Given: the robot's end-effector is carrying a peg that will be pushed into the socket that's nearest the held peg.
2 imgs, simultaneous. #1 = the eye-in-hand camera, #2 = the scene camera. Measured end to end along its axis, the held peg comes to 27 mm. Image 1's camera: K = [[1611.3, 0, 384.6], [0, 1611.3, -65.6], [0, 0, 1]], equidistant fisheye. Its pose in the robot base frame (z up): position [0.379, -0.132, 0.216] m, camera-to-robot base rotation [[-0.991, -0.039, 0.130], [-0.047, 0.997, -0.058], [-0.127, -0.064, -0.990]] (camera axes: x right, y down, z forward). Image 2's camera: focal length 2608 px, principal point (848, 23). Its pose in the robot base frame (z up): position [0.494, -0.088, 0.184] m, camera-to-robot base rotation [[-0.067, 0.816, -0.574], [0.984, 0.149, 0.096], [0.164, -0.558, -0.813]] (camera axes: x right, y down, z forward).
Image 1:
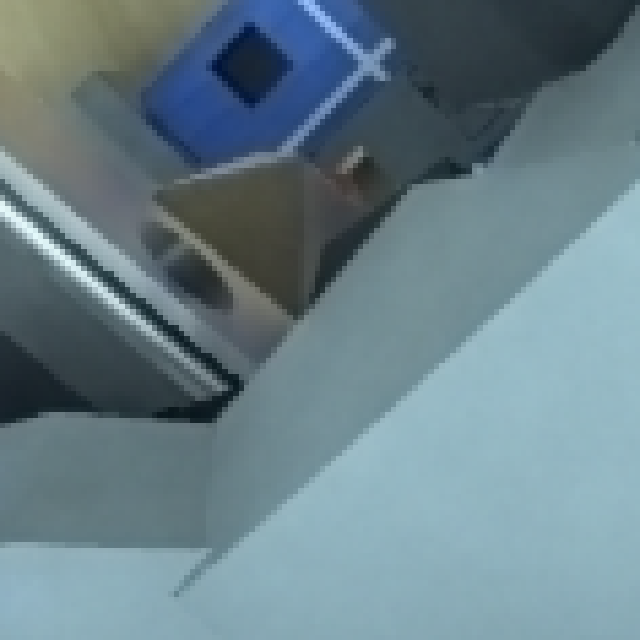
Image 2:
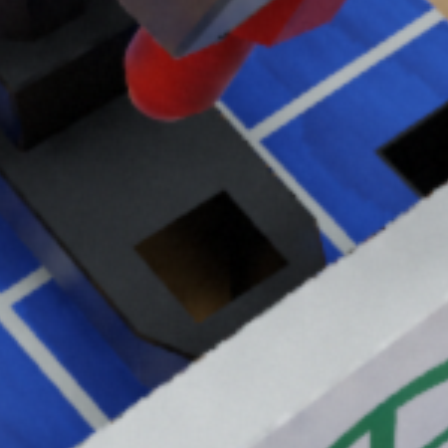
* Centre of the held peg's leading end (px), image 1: (333, 184)
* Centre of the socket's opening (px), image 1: (359, 190)
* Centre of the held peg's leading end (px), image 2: (159, 93)
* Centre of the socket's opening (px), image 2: (211, 255)
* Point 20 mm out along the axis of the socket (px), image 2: (200, 101)
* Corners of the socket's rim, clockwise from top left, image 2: (131, 247), (224, 188), (290, 263), (197, 324)
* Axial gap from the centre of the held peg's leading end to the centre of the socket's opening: 20.3 mm
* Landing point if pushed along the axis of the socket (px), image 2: (174, 251)
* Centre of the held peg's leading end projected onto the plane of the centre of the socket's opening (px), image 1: (360, 170)

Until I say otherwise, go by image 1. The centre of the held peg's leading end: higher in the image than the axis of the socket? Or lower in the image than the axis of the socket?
Higher

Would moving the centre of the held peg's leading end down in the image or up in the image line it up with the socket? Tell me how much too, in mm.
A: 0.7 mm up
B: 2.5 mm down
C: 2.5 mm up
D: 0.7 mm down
B

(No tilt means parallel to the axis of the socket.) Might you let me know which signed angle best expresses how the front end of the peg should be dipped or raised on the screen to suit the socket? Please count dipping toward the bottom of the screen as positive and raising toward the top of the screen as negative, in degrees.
+21°

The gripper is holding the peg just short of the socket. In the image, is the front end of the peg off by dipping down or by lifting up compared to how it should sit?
up

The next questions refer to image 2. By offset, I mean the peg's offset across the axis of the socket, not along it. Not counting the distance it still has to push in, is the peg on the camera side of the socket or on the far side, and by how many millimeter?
On the far side, 0.6 mm.

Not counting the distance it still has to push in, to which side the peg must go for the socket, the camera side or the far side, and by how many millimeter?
To the camera side, 0.6 mm.

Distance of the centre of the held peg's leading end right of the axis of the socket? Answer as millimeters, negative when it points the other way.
-2.4
